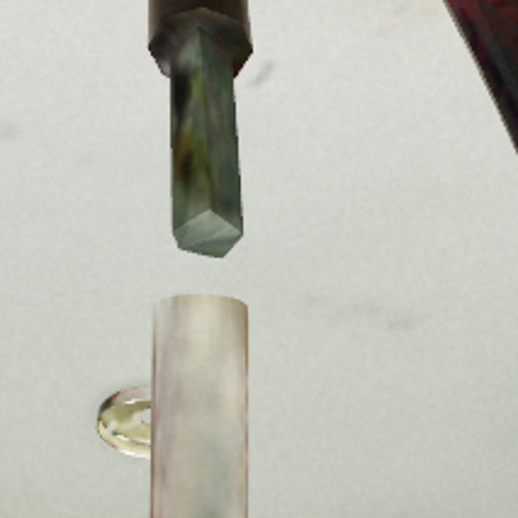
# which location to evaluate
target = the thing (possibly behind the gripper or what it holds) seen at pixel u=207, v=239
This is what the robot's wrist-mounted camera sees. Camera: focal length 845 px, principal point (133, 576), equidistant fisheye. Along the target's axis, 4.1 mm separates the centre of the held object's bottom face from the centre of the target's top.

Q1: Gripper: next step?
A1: Tilt the held object's rear end 20 deg towards the camera, pivoting on its leading end. Move the held object 9.0 mm towards the camera. Then push it straight on.
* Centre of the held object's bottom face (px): (200, 308)
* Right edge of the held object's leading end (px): (248, 309)
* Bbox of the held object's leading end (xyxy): [152, 293, 247, 321]
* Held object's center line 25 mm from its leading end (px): (199, 500)
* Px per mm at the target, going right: 8.1
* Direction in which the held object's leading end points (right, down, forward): [0.02, -1.00, -0.01]
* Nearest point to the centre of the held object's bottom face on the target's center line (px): (207, 264)
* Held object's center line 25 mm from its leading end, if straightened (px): (196, 482)
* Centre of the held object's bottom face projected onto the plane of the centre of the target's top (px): (200, 284)
